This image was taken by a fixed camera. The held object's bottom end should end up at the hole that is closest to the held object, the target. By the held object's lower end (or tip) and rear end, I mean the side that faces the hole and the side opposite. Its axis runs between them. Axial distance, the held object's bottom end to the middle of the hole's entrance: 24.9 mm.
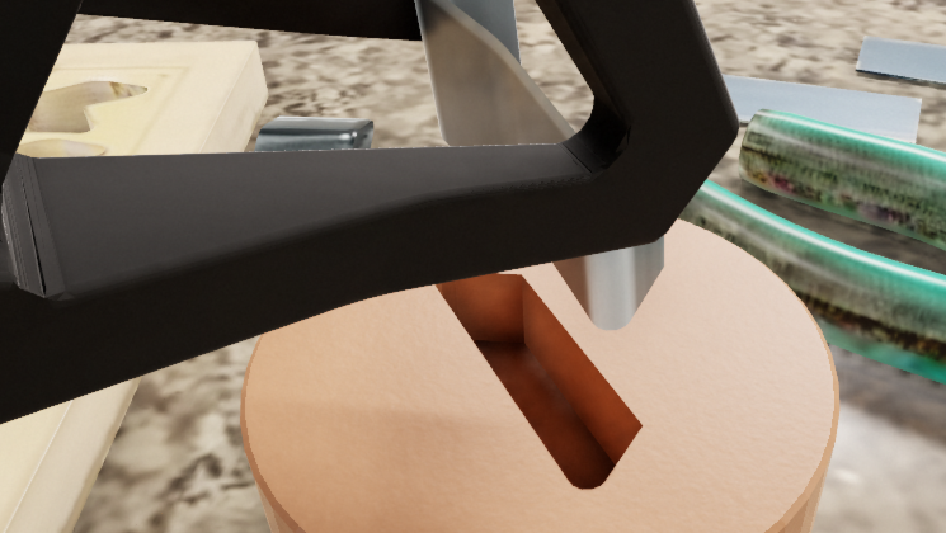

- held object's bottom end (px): (550, 204)
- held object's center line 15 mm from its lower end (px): (538, 99)
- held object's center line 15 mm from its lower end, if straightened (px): (548, 94)
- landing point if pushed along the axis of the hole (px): (552, 351)
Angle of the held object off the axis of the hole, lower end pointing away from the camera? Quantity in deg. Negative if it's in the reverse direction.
+4
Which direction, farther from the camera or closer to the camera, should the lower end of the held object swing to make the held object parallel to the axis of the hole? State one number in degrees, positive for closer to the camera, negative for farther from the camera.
+4
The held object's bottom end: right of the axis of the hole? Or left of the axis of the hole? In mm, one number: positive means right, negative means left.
+2.3
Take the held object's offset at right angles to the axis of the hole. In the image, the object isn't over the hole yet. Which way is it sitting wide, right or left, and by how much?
Right, 2.3 mm
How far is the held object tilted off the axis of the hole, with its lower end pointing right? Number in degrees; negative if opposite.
+4
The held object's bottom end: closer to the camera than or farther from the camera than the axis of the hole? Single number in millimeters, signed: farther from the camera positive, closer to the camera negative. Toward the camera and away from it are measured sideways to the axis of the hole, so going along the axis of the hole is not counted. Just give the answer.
+1.3
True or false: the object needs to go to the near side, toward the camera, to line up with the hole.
True
